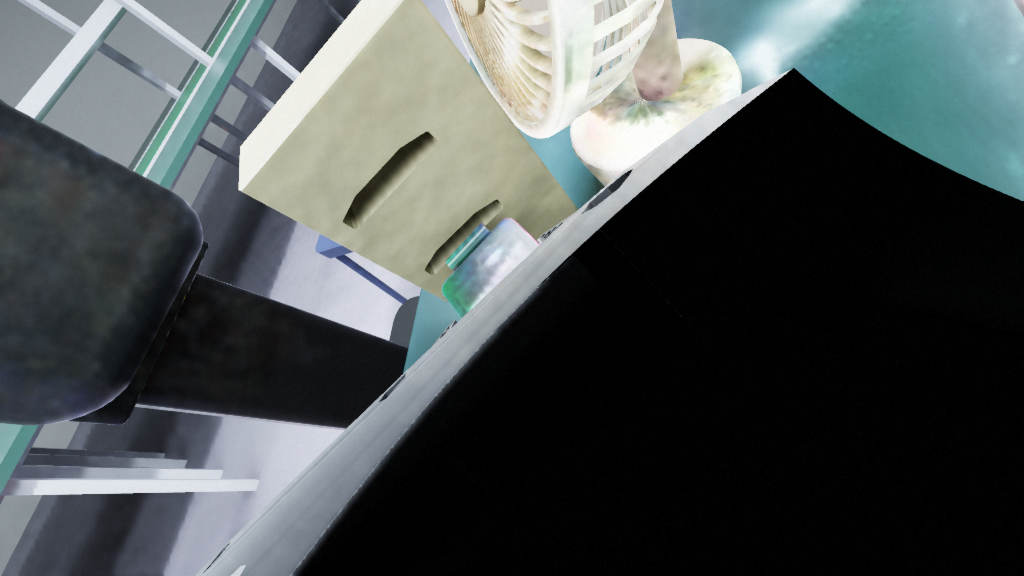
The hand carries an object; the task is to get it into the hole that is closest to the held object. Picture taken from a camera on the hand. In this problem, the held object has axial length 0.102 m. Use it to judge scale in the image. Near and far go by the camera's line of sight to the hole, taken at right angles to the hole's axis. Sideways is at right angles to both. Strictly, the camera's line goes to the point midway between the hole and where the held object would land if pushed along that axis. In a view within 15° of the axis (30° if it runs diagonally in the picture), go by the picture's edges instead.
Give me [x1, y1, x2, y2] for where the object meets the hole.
[370, 150, 520, 300]
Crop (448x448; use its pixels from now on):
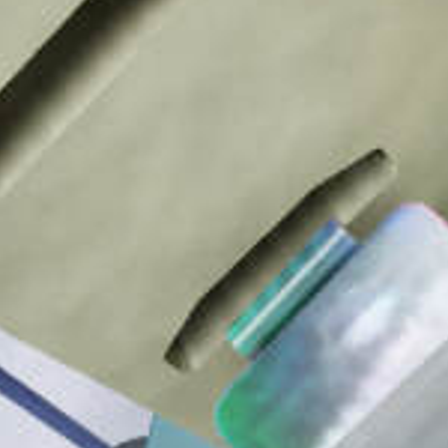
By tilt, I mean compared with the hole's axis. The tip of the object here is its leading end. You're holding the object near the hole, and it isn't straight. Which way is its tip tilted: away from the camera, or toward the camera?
toward
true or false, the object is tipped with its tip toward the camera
true
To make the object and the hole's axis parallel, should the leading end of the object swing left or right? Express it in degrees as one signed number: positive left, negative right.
-7
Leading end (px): (284, 276)
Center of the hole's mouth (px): (274, 261)
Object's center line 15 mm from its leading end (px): (334, 333)
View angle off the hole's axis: 41°
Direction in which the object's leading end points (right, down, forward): [-0.59, -0.66, 0.47]
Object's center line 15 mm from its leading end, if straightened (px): (318, 331)
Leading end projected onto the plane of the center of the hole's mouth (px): (273, 260)
